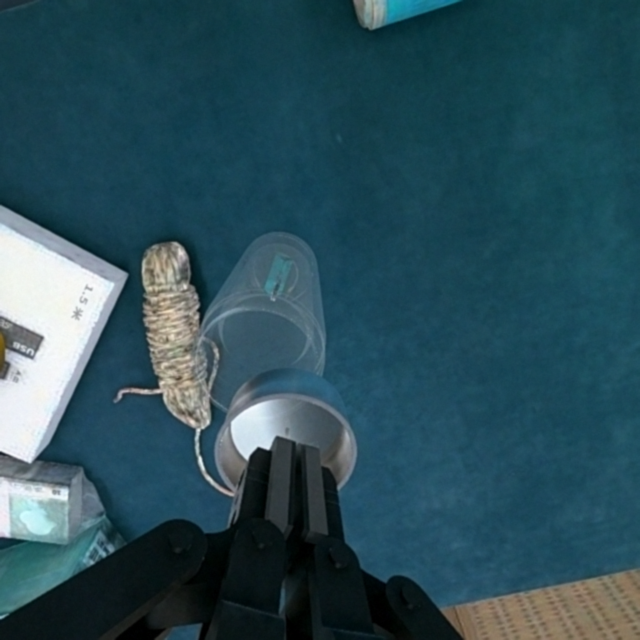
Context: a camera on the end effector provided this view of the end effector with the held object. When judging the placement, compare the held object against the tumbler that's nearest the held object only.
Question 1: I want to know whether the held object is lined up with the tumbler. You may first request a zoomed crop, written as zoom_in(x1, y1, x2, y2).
zoom_in(130, 220, 440, 530)
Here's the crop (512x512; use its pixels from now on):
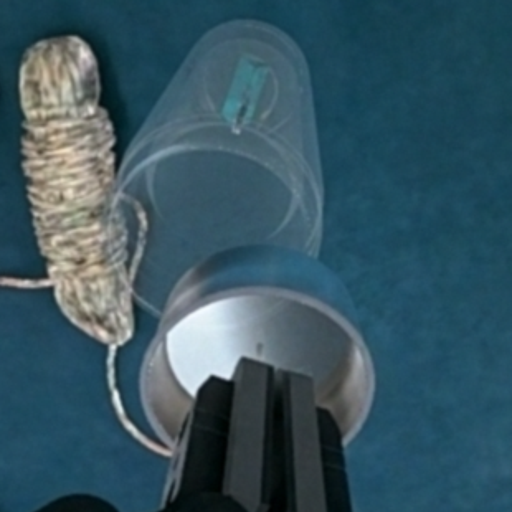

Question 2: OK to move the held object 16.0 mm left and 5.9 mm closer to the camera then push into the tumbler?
Yes. It's already straight, so go ahead.

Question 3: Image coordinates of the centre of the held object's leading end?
(260, 330)

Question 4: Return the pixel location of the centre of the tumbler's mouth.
(211, 240)

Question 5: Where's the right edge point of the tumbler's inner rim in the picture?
(306, 253)

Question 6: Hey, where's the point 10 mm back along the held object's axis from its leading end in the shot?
(259, 355)

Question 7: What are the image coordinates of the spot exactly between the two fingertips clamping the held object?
(258, 423)

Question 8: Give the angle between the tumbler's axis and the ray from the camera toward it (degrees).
28

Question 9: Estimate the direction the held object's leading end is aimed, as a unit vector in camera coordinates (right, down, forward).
[-0.05, -0.36, 0.93]

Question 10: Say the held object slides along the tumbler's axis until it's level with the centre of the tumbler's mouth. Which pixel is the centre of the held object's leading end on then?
(264, 266)
